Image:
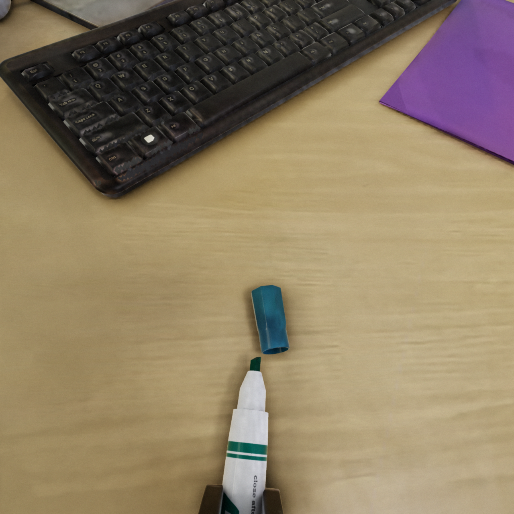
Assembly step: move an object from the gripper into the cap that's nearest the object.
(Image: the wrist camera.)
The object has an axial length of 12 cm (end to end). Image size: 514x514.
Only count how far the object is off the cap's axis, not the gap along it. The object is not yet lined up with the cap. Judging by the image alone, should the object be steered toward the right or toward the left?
Toward the right

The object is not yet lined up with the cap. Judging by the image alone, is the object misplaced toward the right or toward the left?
Toward the left

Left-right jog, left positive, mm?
-9.4 mm

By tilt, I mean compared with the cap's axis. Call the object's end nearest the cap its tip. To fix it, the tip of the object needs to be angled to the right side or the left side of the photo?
It needs to be angled to the left side.

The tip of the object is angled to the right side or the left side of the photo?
It is angled to the right side.
